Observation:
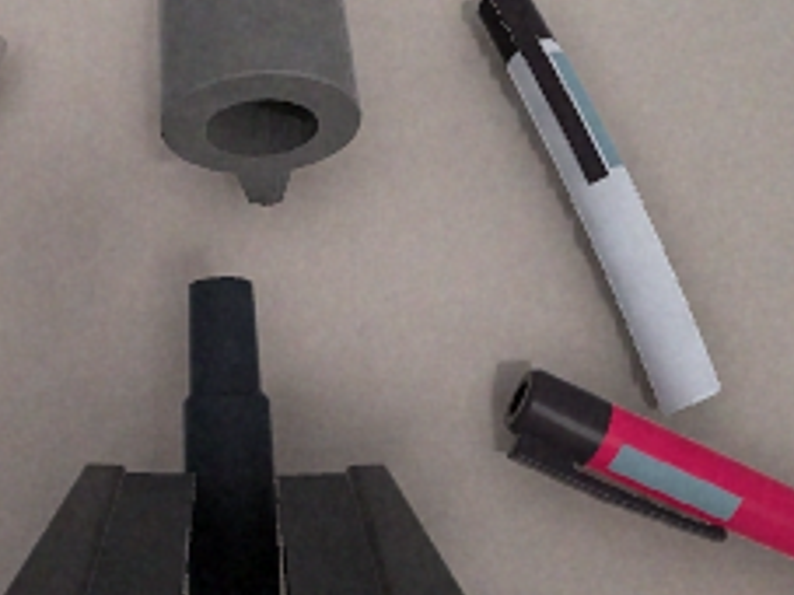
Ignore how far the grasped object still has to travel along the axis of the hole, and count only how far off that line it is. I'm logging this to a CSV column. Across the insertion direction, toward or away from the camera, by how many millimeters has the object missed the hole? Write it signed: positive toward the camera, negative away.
6
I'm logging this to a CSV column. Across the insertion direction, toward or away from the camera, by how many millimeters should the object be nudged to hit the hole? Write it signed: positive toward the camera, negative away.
-6
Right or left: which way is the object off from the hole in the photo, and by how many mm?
Left, 6 mm
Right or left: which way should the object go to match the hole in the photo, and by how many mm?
Right, 6 mm
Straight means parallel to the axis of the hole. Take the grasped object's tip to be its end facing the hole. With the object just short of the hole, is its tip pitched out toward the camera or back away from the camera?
Out toward the camera
